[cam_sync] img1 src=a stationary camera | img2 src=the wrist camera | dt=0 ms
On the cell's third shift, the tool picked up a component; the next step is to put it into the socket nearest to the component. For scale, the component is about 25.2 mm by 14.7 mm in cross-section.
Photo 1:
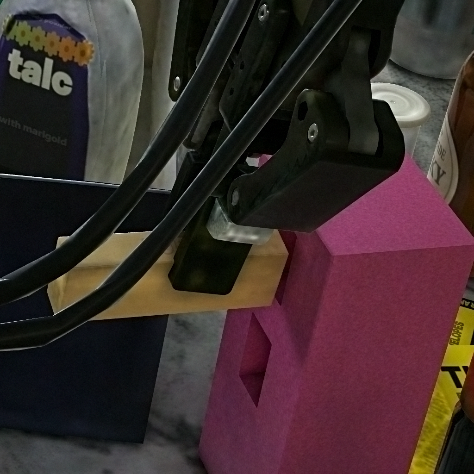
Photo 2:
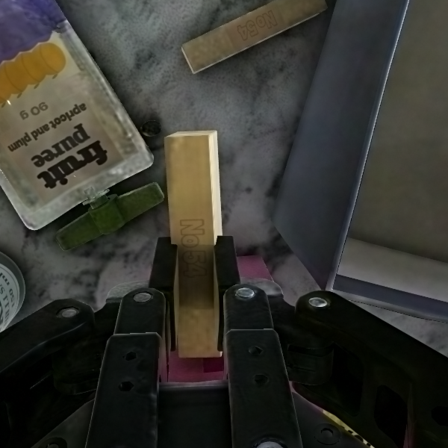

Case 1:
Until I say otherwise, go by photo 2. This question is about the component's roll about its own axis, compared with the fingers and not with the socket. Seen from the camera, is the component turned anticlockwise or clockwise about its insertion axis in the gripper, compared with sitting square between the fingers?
Clockwise
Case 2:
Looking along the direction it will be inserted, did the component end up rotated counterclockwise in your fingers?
No
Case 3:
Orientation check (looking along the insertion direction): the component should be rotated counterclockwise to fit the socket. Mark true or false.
True
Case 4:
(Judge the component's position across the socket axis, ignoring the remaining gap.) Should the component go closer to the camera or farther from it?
Farther
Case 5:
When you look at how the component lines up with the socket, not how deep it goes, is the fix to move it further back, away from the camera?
Yes
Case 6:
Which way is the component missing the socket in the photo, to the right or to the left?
It's missing it to the left.
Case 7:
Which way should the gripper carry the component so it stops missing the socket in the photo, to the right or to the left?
It should carry it to the right.
